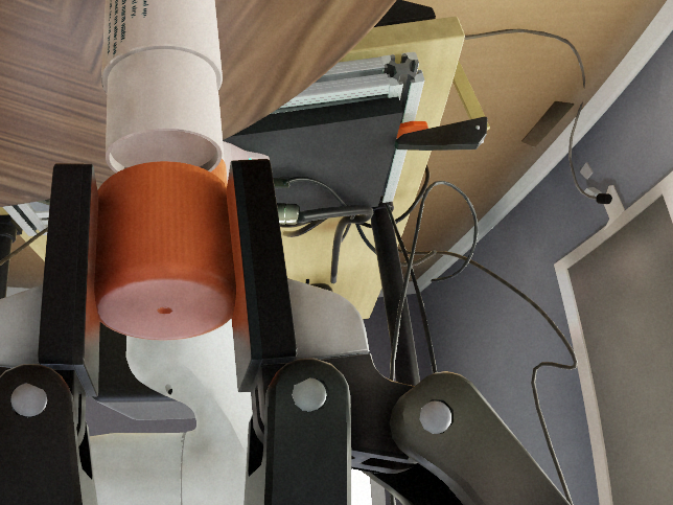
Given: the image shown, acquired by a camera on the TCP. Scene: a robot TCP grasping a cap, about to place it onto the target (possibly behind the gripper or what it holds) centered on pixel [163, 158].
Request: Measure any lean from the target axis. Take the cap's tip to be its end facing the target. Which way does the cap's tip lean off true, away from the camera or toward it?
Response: Away
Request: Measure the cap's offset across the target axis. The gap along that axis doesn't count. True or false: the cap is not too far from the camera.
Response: False
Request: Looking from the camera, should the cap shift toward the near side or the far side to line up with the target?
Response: Near side
